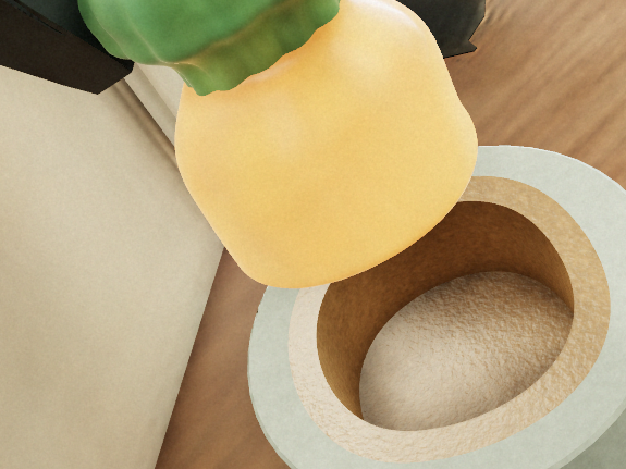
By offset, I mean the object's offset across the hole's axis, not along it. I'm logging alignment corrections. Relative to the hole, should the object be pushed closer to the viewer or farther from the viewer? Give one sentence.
It should be pushed closer to the viewer.
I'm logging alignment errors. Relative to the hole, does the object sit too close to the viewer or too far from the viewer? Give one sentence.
It sits too far from the viewer.
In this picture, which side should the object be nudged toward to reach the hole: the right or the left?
It should be nudged toward the right.
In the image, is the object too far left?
Yes
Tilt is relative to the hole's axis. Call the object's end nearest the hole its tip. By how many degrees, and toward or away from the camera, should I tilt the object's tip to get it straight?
9 degrees, away from the camera.
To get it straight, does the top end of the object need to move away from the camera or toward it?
Toward
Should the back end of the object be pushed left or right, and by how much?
Right, 2°
